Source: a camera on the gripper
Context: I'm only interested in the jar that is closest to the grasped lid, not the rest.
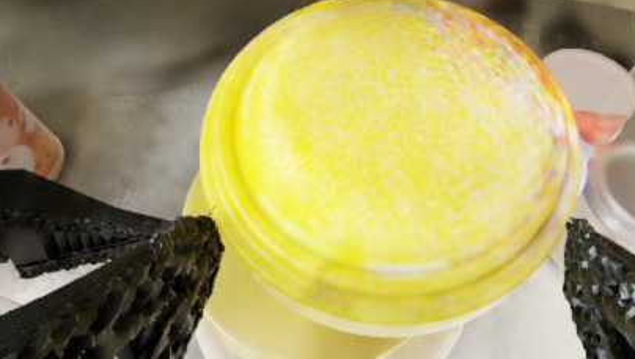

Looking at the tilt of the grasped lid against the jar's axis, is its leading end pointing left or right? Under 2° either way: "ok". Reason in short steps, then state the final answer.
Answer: Leading end at (393, 134)
20 mm back along its center line: (396, 101)
If it were straight, that would be at (395, 98)
The difference has a component of 0.8 px right
At about 3.13 px/mm, that's 0.8 / 3.13 = 0.3 mm
Its back end leans asin(0.3 / 20) = 1° that way, so its leading end points left
So: ok
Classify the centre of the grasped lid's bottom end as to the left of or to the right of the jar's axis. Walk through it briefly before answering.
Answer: Leading end at (393, 134), jar at (328, 187)
Gap along the axis ≈ 22.5 mm
Pushed straight on, it lands at (391, 165)
Its miss has a component of 64.6 px right
Scale that way ≈ 2.56 px/mm
Offset = 64.6 / 2.56 = 25.2 mm
So: right
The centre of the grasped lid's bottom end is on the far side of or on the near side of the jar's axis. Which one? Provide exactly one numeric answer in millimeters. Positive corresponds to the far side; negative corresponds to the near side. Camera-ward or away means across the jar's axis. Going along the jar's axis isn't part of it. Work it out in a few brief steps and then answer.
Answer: Leading end at (393, 134), jar at (328, 187)
Gap along the axis ≈ 22.5 mm
Pushed straight on, it lands at (391, 165)
Its miss has a component of 15.0 px to the far side
Scale that way ≈ 2.33 px/mm
Offset = 15.0 / 2.33 = 6.4 mm
So: 6.4
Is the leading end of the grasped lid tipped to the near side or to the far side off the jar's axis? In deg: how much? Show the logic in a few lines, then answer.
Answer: If it were straight, the grasped lid would be seen about 34° from end-on
It's seen about 31° from end-on
Its back end leans 34 - 31 = 3° to the near side, so its leading end points to the far side
So: far side, 3°
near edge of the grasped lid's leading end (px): (421, 336)
